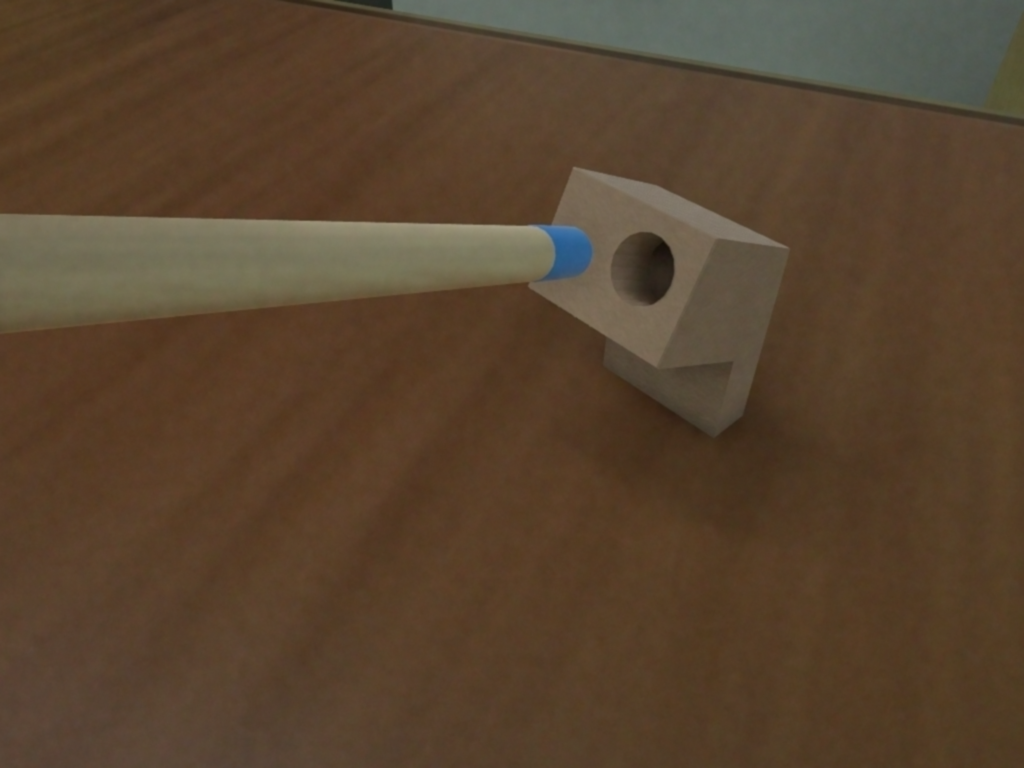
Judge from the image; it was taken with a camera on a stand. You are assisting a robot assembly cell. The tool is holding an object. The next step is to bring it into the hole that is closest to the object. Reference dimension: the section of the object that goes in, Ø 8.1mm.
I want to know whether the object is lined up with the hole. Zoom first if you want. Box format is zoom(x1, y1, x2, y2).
zoom(420, 10, 860, 450)
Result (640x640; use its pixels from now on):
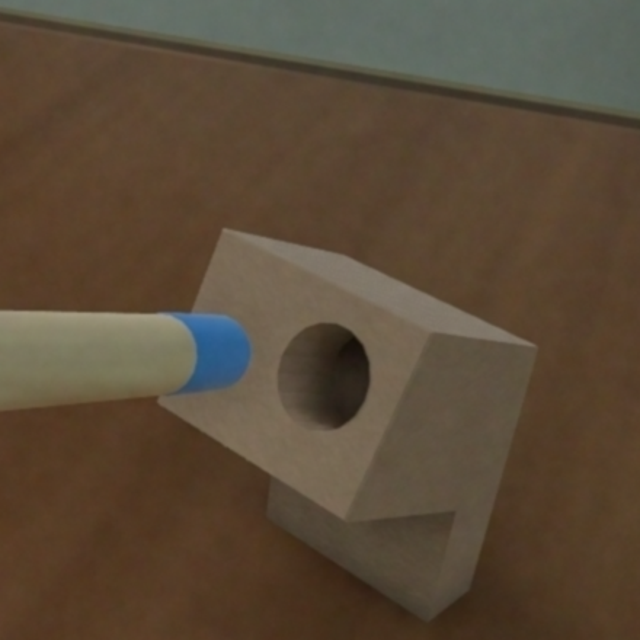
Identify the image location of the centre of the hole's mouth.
[322, 377]
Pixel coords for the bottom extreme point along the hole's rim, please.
[316, 432]
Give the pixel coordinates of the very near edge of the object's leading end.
[256, 354]
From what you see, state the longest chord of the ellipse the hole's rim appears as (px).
110
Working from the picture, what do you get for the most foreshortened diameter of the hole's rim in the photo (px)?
92
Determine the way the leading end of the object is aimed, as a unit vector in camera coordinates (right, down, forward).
[0.50, -0.16, 0.85]
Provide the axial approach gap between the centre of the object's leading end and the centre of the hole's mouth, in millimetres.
22.9
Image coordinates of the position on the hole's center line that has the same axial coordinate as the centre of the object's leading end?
[210, 369]
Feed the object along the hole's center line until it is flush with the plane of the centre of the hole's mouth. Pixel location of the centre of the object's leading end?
[337, 362]
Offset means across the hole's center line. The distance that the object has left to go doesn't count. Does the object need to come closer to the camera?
No.
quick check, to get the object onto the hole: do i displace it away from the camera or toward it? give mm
away from the camera, 2.0 mm
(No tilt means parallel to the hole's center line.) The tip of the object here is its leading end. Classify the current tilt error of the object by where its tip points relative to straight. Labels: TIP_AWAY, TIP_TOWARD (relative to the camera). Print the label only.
TIP_AWAY
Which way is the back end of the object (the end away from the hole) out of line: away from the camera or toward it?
Toward it
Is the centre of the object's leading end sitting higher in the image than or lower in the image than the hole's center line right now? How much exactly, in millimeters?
2.0 mm higher
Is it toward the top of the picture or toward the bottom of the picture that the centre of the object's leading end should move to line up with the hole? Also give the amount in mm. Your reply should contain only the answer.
2.0 mm down
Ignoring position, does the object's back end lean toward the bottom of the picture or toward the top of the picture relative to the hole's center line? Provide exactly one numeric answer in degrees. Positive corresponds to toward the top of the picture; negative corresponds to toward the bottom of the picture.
-3
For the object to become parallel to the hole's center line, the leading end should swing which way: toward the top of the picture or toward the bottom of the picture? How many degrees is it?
3° down
